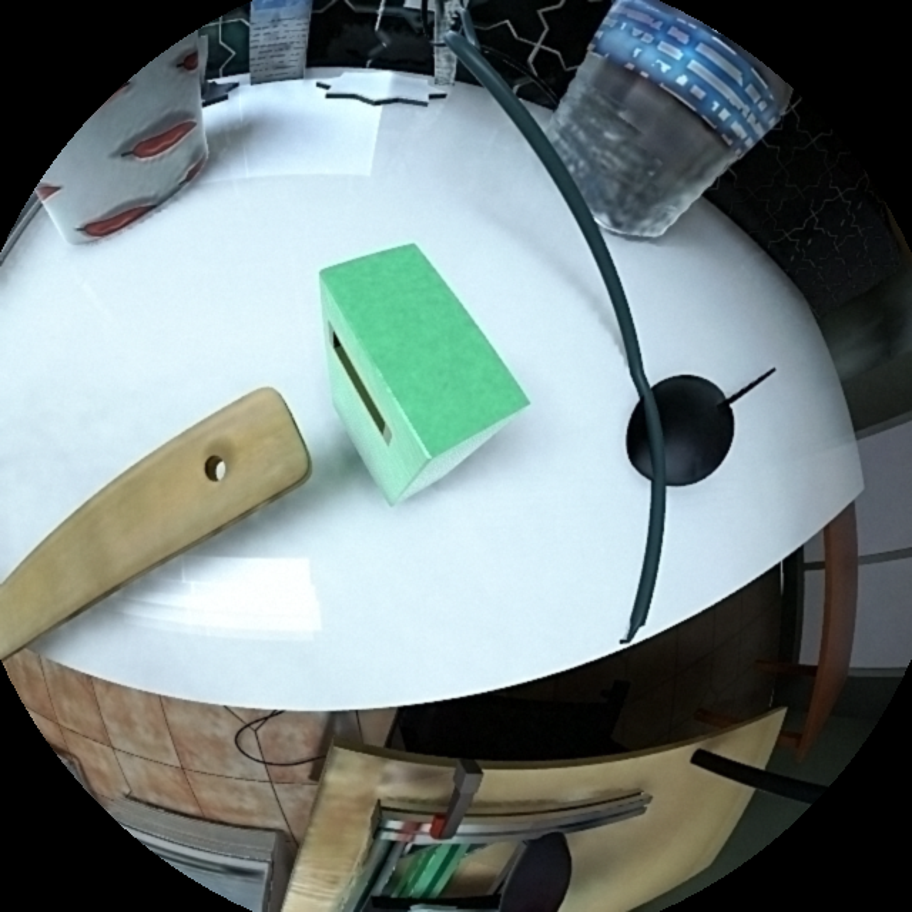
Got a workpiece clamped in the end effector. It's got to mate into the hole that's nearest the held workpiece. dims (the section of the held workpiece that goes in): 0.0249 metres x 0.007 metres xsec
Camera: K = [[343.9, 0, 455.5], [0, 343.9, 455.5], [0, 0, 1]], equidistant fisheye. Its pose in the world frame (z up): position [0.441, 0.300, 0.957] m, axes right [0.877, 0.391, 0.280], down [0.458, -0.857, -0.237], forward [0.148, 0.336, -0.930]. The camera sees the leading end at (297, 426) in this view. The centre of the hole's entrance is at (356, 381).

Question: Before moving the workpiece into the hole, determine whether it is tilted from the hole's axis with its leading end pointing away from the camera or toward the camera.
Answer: Toward

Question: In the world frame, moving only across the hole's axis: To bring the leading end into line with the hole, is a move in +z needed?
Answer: Yes

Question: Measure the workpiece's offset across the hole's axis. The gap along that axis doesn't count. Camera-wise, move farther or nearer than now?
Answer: Nearer

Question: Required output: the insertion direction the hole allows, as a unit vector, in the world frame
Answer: [0.55, 0.84, 0.00]

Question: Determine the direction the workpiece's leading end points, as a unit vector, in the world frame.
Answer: [0.56, 0.83, 0.03]

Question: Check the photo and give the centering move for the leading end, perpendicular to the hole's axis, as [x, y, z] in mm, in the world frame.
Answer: [-0.9, 0.6, 5.7]

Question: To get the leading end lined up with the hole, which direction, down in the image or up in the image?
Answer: Up

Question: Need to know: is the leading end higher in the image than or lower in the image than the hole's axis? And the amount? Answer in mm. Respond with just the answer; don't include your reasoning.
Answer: Lower, 3 mm

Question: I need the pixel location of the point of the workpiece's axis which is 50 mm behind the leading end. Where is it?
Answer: (138, 520)

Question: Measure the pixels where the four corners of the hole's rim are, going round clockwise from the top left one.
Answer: (332, 329), (385, 422), (382, 435), (334, 348)

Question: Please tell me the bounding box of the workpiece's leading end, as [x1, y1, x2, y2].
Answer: [278, 385, 317, 468]

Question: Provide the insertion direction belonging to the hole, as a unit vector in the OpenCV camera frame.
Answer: [0.81, -0.47, 0.36]

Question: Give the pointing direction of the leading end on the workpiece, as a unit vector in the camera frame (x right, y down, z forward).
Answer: [0.82, -0.46, 0.33]

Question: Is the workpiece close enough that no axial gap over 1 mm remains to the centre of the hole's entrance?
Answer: No

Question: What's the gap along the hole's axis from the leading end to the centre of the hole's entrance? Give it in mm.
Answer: 17 mm

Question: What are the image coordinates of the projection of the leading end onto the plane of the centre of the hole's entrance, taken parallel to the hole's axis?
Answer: (358, 395)

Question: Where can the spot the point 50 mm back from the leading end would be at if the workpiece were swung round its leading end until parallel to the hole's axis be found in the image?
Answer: (136, 523)

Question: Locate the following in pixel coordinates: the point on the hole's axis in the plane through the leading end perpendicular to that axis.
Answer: (291, 413)
